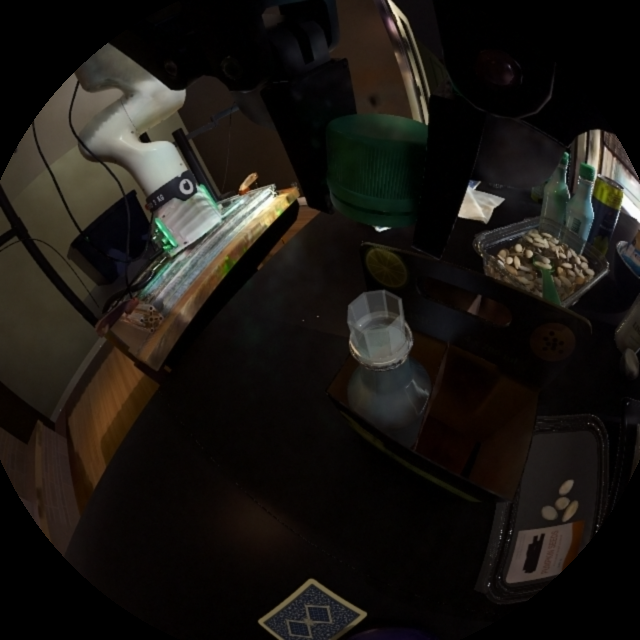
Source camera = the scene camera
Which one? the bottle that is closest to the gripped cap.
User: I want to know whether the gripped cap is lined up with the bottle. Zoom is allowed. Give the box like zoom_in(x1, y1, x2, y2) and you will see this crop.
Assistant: zoom_in(280, 100, 570, 390)
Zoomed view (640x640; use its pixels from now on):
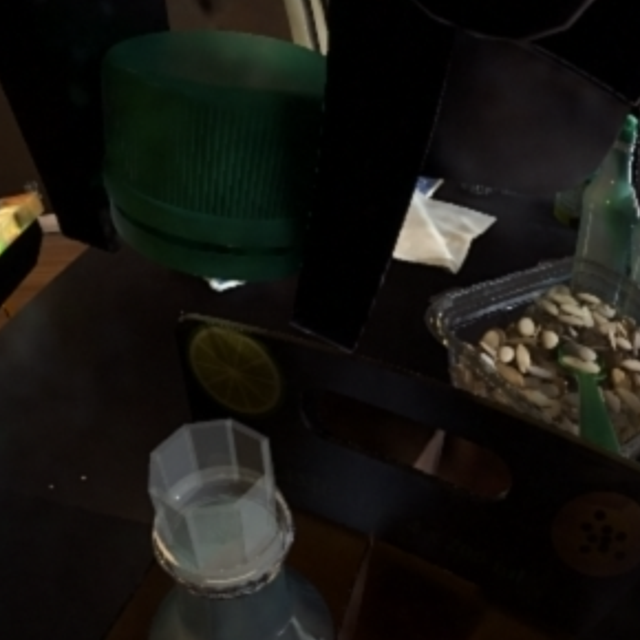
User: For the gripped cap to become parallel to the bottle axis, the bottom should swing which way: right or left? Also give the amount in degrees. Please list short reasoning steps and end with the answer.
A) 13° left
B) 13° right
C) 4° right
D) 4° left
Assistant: Bottom at x=222, y=214
10 mm back along its center line: x=230, y=135
If it were straight, that would be at x=204, y=131
The difference has a component of 22.4 px right
At about 9.63 px/mm, that's 22.4 / 9.63 = 2.3 mm
Its top leans asin(2.3 / 10) = 13° that way, so its bottom points left
Answer: B
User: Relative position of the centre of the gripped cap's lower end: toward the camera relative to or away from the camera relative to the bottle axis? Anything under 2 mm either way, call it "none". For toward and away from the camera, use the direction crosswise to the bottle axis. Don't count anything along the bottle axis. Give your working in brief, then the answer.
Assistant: Bottom at x=222, y=214, bottle at x=209, y=464
Gap along the axis ≈ 38.7 mm
Pushed straight on, it lands at x=258, y=451
Its miss has a component of 5.5 px away from the camera
Scale that way ≈ 4.69 px/mm
Offset = 5.5 / 4.69 = 1.2 mm
Answer: none
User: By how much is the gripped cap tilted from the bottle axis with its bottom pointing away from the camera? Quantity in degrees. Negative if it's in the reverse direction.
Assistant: 12
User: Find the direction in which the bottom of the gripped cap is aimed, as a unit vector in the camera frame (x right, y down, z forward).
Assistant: [0.08, 0.48, 0.87]
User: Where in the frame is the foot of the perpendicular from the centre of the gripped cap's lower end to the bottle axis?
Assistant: x=154, y=231
